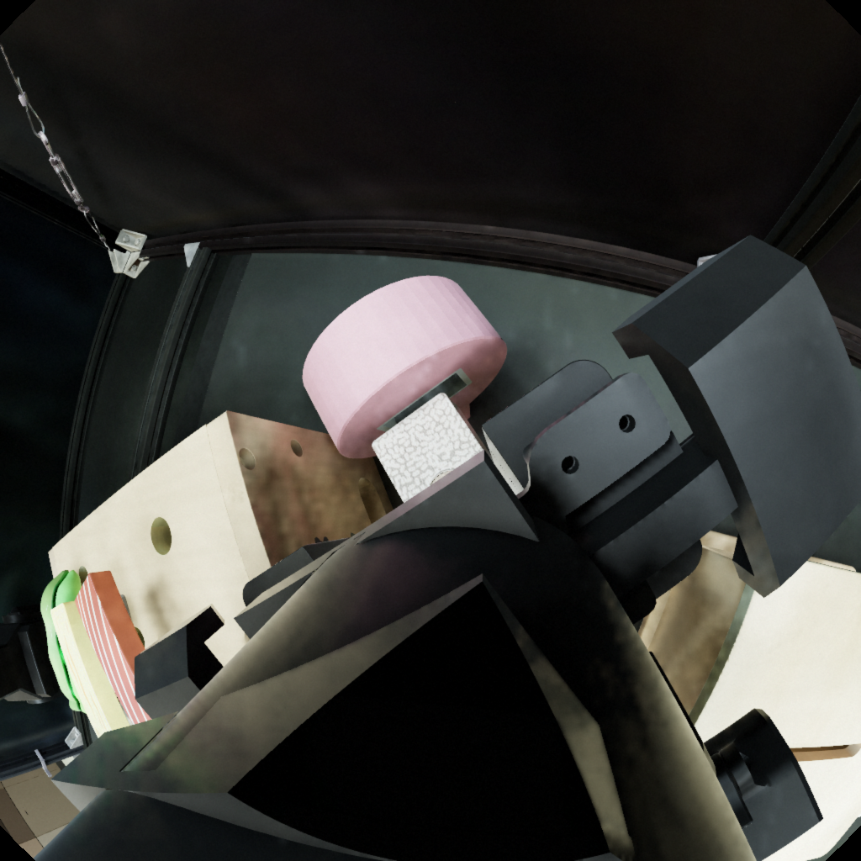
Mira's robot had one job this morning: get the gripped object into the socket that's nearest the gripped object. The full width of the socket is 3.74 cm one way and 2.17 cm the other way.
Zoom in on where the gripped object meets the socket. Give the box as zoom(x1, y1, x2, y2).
zoom(320, 310, 510, 500)
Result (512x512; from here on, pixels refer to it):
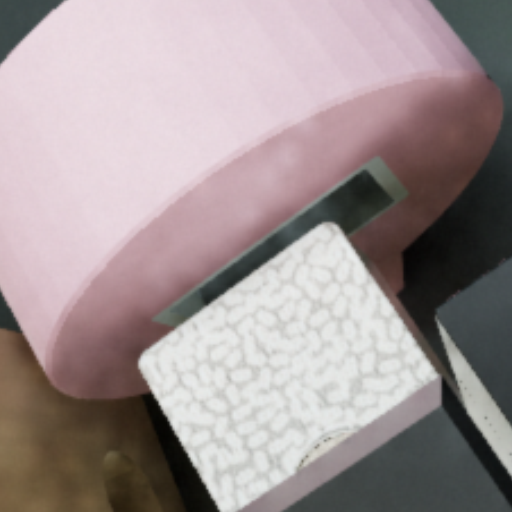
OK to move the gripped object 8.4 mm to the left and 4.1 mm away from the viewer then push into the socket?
Not yet. That move goes the wrong way. Tilt the gripped object's back end 5° away from the viewer, pivoting on its leading end. Move the gripped object 8.4 mm to the right and 4.1 mm away from the viewer. Then guide it straight in.
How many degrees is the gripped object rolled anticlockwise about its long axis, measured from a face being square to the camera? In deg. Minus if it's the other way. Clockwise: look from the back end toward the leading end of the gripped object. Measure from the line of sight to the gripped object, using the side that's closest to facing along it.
10
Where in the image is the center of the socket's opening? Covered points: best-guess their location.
[286, 253]
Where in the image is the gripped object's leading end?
[254, 303]
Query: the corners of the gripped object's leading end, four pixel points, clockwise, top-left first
[133, 356], [331, 214], [367, 254], [189, 380]
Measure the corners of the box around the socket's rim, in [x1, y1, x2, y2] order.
[168, 167, 394, 328]
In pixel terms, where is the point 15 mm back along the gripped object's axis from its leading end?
[303, 382]
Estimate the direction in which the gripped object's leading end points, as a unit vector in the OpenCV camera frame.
[-0.50, -0.79, 0.35]
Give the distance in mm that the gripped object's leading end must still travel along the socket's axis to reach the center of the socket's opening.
5.4 mm
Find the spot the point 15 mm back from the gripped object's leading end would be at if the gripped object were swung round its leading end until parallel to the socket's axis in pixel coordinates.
[305, 383]
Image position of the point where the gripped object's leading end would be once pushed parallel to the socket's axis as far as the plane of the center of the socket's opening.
[237, 275]
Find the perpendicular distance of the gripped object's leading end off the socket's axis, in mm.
9.4 mm
